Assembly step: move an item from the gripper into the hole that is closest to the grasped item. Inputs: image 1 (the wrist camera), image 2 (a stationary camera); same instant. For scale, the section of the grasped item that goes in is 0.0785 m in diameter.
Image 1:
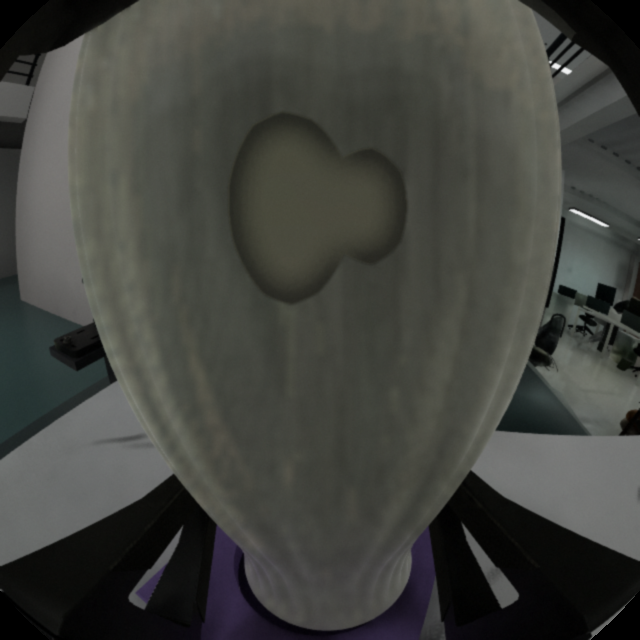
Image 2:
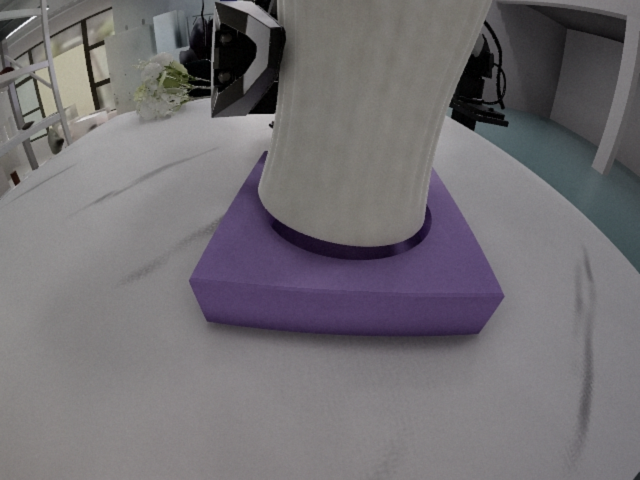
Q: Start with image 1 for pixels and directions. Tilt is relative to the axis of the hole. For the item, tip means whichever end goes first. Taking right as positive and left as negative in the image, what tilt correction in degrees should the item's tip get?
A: -7°
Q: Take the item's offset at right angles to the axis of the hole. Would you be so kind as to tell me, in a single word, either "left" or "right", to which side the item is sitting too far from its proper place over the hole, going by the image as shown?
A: right
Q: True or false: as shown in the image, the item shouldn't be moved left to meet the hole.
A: False
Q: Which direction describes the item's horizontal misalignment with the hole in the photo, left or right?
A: Right
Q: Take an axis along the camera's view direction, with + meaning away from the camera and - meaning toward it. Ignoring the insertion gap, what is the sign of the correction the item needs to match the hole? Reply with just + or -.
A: -
